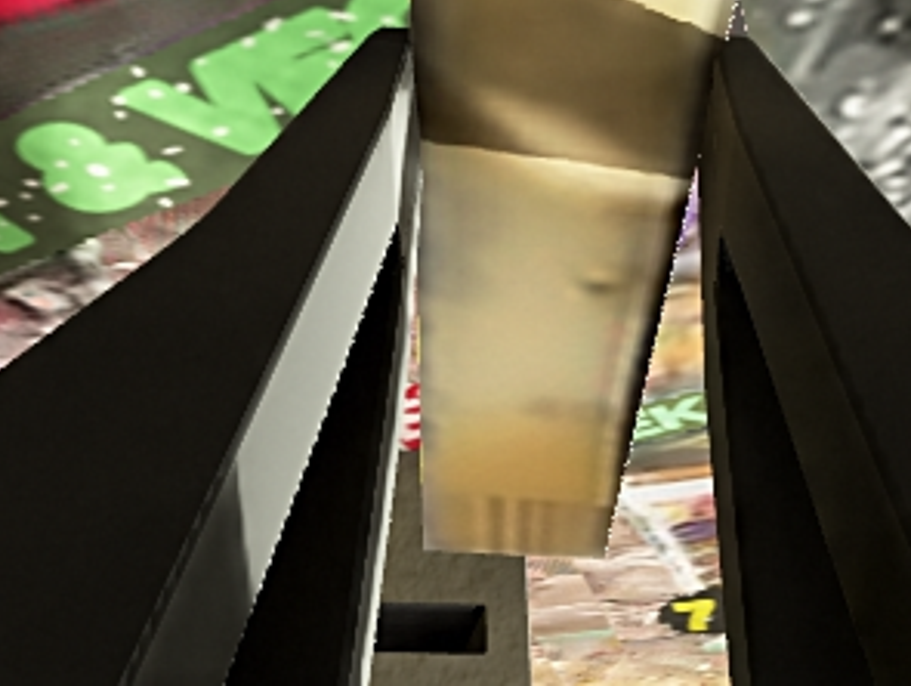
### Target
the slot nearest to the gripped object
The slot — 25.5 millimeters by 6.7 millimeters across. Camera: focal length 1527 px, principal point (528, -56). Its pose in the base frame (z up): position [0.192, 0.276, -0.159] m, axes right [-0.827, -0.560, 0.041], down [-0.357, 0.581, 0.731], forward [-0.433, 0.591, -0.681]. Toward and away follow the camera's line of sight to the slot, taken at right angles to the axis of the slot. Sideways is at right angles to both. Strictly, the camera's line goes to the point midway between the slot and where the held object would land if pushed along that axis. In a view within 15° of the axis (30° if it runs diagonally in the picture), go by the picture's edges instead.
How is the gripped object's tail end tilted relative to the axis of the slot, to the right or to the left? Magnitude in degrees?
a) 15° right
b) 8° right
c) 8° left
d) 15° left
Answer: c
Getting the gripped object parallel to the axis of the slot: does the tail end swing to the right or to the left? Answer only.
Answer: Right
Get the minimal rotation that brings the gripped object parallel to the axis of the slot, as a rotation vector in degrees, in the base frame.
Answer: [2, 1, -9]
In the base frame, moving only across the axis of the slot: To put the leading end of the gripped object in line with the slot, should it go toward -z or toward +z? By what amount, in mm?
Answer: -z, 1.8 mm
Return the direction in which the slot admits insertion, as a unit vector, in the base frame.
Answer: [-0.39, 0.92, 0.00]
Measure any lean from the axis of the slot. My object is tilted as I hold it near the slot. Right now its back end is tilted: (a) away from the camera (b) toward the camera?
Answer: b
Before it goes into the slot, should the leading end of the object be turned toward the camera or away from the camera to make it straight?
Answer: toward
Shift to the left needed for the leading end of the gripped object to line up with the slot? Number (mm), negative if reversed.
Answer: 9.9
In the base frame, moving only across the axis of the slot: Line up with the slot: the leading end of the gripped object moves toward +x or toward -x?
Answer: +x
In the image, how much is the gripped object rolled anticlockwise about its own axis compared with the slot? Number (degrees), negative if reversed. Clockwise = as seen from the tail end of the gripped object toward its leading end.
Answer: -5
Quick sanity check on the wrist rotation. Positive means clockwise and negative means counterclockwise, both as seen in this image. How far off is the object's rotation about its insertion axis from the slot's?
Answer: 5°
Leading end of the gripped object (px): (514, 544)
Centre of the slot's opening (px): (394, 627)
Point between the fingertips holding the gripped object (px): (561, 93)
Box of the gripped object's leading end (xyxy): [422, 526, 604, 563]
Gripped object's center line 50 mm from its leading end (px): (530, 356)
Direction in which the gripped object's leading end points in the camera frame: [-0.04, 0.66, 0.75]
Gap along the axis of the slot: 33.9 mm
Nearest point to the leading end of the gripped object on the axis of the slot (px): (431, 527)
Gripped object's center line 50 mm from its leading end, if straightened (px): (610, 342)
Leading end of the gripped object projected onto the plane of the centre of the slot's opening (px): (467, 642)
